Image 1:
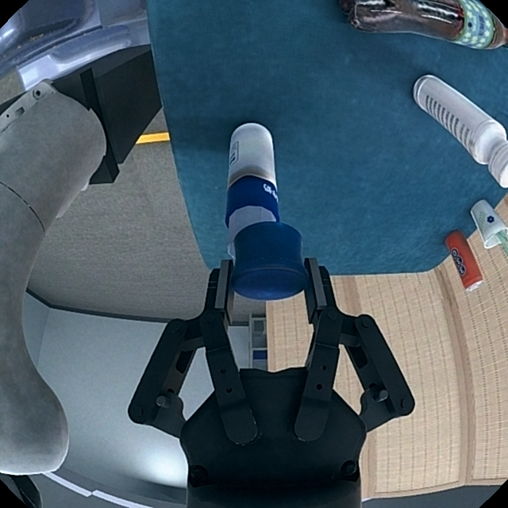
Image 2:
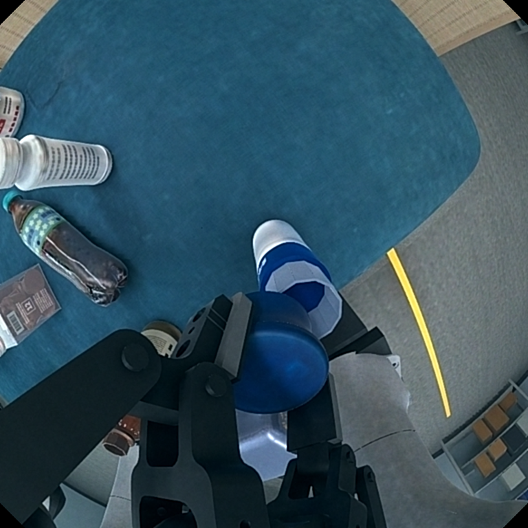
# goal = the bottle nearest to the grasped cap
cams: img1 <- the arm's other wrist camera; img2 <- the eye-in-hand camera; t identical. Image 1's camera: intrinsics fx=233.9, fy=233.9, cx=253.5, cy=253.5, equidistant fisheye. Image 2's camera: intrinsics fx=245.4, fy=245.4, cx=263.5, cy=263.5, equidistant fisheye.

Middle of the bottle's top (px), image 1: [252, 250]
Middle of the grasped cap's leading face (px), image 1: [268, 243]
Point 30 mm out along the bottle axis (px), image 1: [253, 285]
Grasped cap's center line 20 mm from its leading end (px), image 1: [269, 269]
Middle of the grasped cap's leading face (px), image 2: [264, 333]
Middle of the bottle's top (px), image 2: [306, 313]
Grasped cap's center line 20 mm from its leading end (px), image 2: [266, 360]
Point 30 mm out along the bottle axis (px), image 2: [321, 348]
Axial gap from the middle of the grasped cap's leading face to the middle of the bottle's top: 8.6 mm
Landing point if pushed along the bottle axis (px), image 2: [263, 323]
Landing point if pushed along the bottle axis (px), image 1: [267, 233]
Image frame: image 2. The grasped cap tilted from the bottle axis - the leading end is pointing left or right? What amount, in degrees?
0.3 degrees right
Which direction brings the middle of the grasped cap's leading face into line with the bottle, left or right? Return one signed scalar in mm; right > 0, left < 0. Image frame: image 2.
23.2
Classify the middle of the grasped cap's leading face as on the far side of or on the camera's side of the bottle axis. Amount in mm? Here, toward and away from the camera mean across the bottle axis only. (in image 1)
20.3 mm to the camera's side
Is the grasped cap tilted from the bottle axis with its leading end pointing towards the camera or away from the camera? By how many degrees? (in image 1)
0.7 degrees away
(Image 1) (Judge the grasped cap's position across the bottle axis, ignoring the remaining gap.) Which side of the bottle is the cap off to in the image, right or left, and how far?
Right, 11.2 mm
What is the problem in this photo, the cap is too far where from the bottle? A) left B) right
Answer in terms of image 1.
B
